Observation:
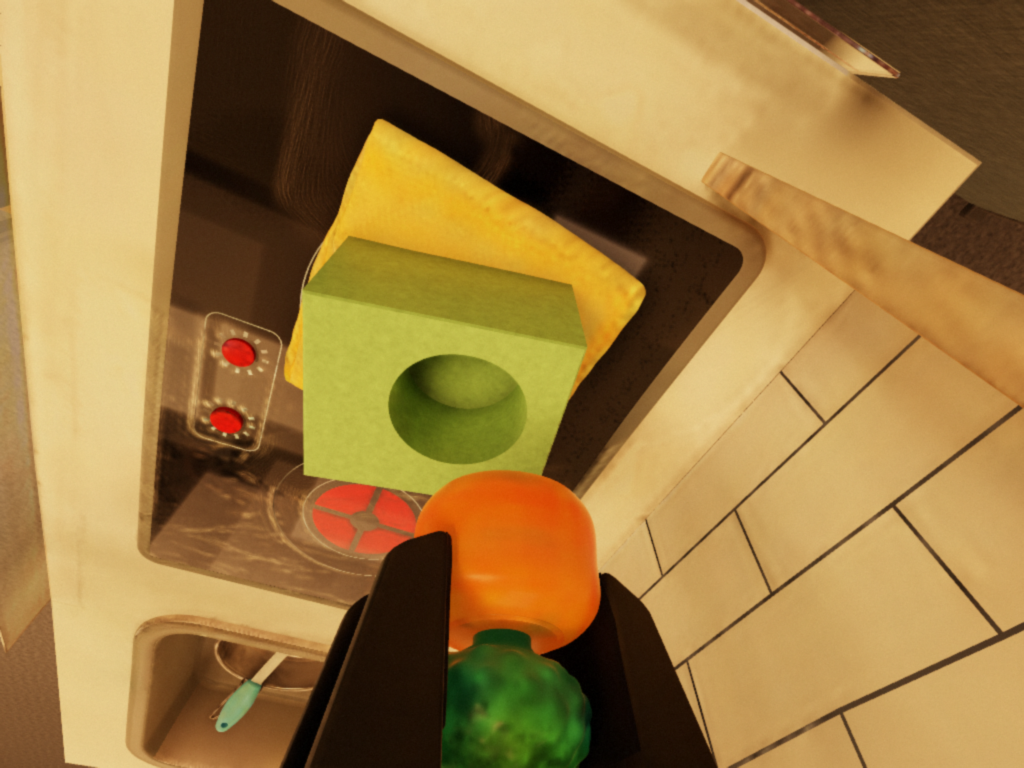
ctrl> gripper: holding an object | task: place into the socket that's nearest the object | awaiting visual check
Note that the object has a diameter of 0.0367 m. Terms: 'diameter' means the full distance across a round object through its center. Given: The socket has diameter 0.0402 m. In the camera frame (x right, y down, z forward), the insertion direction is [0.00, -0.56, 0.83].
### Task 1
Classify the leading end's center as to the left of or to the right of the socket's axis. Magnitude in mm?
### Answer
right, 14 mm

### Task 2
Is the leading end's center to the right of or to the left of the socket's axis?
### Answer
right

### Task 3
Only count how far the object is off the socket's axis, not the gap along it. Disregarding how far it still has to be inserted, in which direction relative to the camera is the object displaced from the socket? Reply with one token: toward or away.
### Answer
toward

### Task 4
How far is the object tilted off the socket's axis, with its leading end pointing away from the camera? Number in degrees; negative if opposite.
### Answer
-11

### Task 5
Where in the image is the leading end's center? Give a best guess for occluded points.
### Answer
(505, 512)

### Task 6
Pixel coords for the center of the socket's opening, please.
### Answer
(458, 413)

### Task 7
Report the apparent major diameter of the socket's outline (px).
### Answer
139 px

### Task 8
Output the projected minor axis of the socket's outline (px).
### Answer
109 px

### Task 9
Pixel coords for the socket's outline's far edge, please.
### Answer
(455, 464)

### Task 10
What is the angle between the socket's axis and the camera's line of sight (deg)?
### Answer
38°

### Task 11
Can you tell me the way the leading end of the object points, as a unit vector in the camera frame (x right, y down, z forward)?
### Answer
[0.02, -0.71, 0.71]

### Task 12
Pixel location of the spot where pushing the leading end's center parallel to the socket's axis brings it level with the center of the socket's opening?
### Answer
(507, 397)

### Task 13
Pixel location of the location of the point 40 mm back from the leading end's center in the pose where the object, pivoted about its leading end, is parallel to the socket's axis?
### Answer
(503, 721)

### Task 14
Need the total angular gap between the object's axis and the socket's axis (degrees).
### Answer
11°
